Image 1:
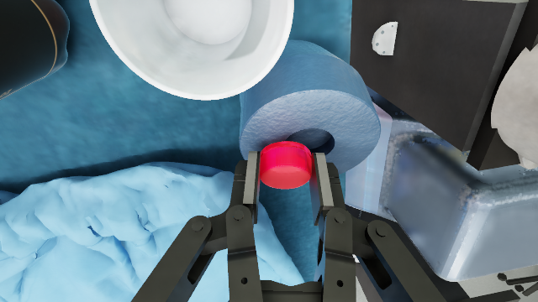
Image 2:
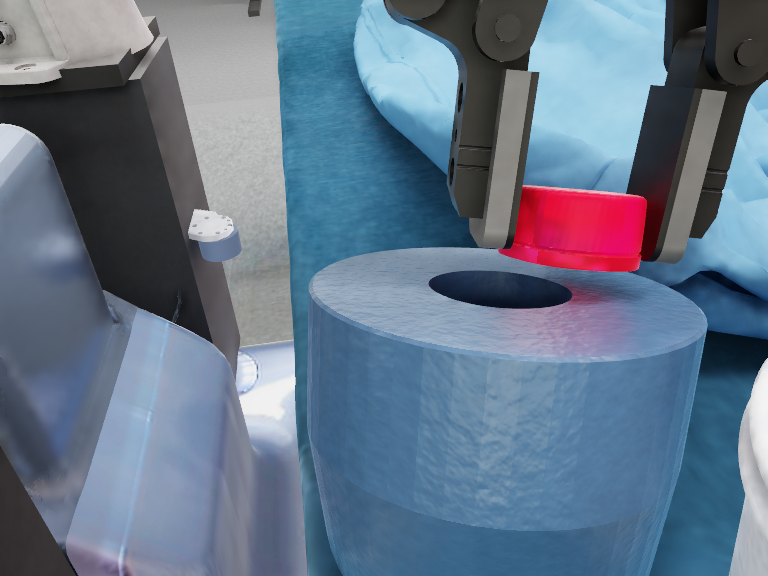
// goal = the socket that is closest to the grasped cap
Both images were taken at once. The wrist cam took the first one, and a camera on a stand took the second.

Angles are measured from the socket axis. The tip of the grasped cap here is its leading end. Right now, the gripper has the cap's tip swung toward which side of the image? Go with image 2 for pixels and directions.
Left

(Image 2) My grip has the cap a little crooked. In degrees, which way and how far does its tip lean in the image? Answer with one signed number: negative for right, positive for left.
2°

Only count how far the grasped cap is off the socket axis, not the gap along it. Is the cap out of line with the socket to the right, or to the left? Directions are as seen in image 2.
right

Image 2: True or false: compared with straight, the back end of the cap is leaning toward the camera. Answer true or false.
false

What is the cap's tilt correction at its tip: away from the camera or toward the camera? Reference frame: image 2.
The tip needs 5° away from the camera.

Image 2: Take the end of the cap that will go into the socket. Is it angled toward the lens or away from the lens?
Toward the lens

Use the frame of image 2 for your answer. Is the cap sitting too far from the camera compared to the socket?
Yes
